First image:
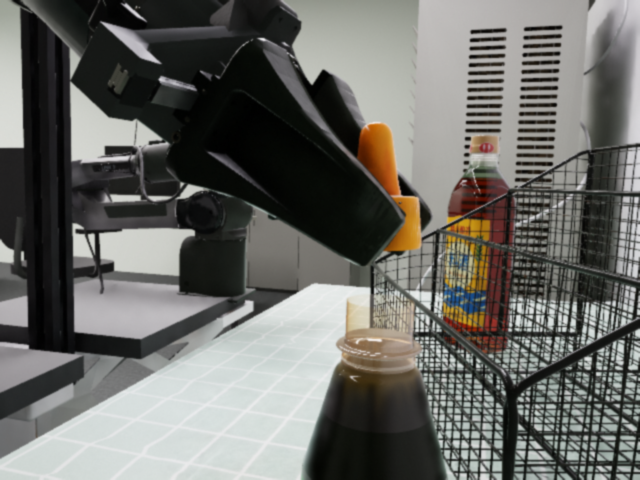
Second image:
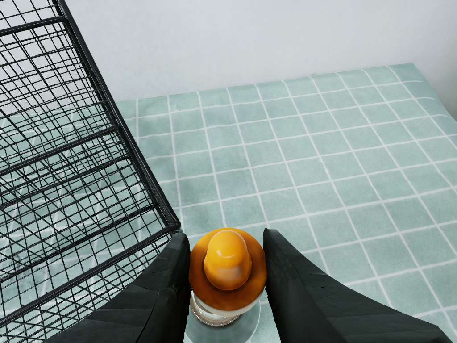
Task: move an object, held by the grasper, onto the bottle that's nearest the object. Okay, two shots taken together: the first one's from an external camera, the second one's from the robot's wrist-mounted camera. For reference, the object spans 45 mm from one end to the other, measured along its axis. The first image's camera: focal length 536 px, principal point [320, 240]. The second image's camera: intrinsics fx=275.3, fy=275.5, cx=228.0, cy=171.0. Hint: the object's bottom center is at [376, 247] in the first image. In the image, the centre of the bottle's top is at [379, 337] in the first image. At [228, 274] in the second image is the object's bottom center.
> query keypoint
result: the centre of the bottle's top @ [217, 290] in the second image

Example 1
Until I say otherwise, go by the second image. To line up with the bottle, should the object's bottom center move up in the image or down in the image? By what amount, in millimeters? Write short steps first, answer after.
Bottom at [228, 274], bottle at [217, 290]
Gap along the axis ≈ 34.2 mm
Pushed straight on, it lands at [227, 290]
Its miss has a component of 0.1 px down in the image
Scale that way ≈ 2.03 px/mm
Offset = 0.1 / 2.03 = 0.0 mm
Answer: 0.0 mm
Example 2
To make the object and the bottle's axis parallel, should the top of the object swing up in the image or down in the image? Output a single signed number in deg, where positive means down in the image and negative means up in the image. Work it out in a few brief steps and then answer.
Bottom at [228, 274]
30 mm back along its center line: [227, 257]
If it were straight, that would be at [228, 252]
The difference has a component of 4.5 px down in the image
At about 3.02 px/mm, that's 4.5 / 3.02 = 1.5 mm
Its top leans asin(1.5 / 30) = 3° that way, so its bottom points up in the image
Answer: -3
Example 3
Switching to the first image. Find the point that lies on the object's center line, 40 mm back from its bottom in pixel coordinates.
[376, 135]
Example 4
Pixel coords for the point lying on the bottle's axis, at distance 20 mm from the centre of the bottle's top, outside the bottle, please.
[381, 284]
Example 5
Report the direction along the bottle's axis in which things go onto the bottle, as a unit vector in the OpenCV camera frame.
[-0.03, 1.00, 0.10]
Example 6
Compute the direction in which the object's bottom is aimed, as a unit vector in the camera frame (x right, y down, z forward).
[0.01, 1.00, 0.06]
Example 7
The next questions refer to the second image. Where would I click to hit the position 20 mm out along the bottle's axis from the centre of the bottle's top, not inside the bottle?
[216, 282]
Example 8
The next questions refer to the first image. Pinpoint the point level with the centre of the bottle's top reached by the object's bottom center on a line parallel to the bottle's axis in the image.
[373, 340]
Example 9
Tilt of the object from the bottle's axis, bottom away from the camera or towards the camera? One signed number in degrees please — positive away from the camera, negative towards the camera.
-1
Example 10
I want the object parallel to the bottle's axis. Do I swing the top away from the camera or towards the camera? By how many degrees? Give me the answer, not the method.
towards, 1°
